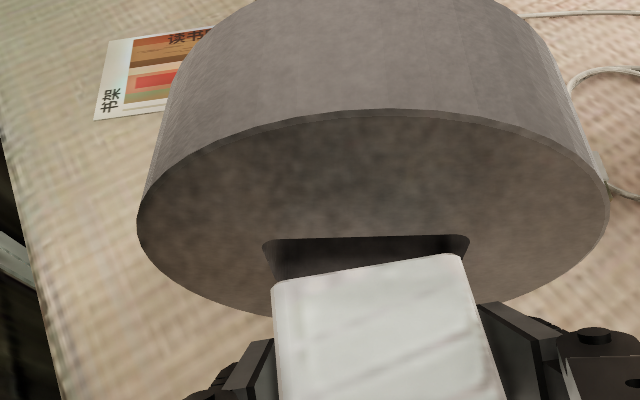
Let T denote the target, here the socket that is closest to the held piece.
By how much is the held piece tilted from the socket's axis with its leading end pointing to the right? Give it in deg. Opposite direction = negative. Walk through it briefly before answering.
Leading end at [365, 283]
30 mm back along its center line: [387, 394]
If it were straight, that would be at [370, 395]
The difference has a component of 17.0 px to the right
At about 3.98 px/mm, that's 17.0 / 3.98 = 4.3 mm
Its rear end leans asin(4.3 / 30) = 8° that way, so its leading end points to the left
Final answer: -8
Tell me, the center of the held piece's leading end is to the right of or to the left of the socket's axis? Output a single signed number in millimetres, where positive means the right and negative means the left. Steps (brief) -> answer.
Leading end at [365, 283], socket at [364, 262]
Gap along the axis ≈ 6.8 mm
Pushed straight in, it lands at [364, 261]
Its miss has a component of 0.0 px to the right
Scale that way ≈ 3.38 px/mm
Offset = 0.0 / 3.38 = 0.0 mm
Final answer: 0.0
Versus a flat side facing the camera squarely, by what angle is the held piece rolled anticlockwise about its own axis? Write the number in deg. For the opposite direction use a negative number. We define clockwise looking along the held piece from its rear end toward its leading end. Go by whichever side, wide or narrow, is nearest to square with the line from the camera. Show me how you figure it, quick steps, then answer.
Across its leading end, its midline runs from [276, 298] to [454, 268]
Square to the camera, that would run from [277, 299] to [454, 266]
So it's rolled about 3° clockwise
Final answer: -3
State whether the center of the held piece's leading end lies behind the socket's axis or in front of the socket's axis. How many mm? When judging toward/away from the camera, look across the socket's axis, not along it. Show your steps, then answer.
Leading end at [365, 283], socket at [364, 262]
Gap along the axis ≈ 6.8 mm
Pushed straight in, it lands at [364, 261]
Its miss has a component of 0.4 px toward the viewer
Scale that way ≈ 1.4 px/mm
Offset = 0.4 / 1.4 = 0.3 mm
Final answer: in front, 0.3 mm
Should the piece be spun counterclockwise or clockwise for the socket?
Clockwise
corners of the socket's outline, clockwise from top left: [258, 239], [474, 233], [452, 280], [277, 284]
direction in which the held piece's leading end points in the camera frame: [-0.13, -0.84, 0.53]
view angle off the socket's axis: 66 deg
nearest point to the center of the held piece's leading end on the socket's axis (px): [365, 283]
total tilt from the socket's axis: 8 deg
